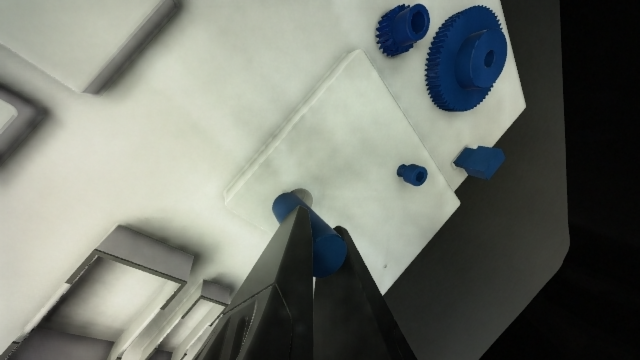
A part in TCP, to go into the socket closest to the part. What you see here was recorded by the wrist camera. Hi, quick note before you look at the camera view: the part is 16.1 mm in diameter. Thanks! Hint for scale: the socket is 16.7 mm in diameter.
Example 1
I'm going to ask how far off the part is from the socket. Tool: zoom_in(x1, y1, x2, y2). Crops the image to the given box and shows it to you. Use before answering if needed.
zoom_in(210, 170, 370, 330)
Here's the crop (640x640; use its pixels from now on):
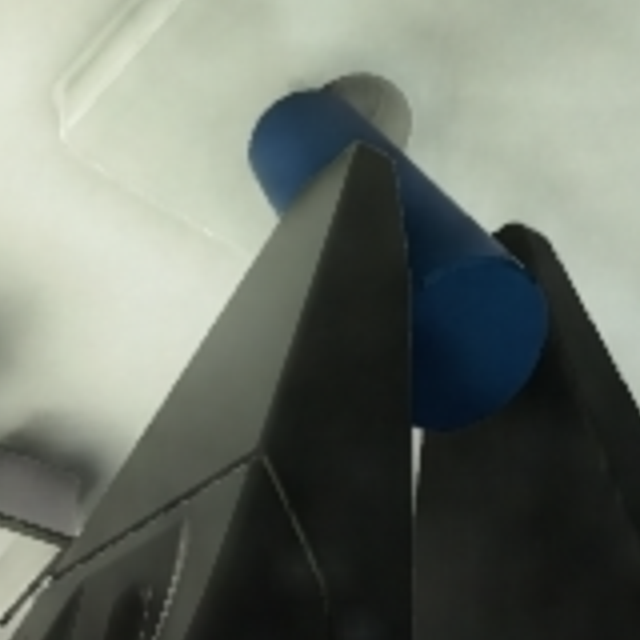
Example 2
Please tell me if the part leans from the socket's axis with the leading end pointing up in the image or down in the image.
Down
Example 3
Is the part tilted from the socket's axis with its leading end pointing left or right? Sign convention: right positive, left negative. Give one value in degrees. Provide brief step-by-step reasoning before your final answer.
Leading end at (307, 145)
30 mm back along its center line: (385, 244)
If it were straight, that would be at (373, 265)
The difference has a component of 13.1 px right
At about 9.46 px/mm, that's 13.1 / 9.46 = 1.4 mm
Its rear end leans asin(1.4 / 30) = 3° that way, so its leading end points left
So: -3
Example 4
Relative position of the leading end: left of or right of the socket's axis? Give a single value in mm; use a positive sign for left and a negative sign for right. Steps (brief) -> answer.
Leading end at (307, 145), socket at (355, 130)
Gap along the axis ≈ 2.8 mm
Pushed straight in, it lands at (302, 136)
Its miss has a component of 53.8 px left
Scale that way ≈ 7.07 px/mm
Offset = 53.8 / 7.07 = 7.6 mm
So: 7.6
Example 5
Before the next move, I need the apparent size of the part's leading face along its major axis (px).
122 px
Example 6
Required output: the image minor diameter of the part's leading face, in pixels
107 px
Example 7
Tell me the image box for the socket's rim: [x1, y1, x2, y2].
[296, 74, 411, 183]
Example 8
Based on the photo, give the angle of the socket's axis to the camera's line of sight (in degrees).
29°
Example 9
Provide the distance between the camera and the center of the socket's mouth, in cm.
11.8 cm
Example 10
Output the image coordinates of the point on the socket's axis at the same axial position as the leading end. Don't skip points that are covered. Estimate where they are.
(361, 138)
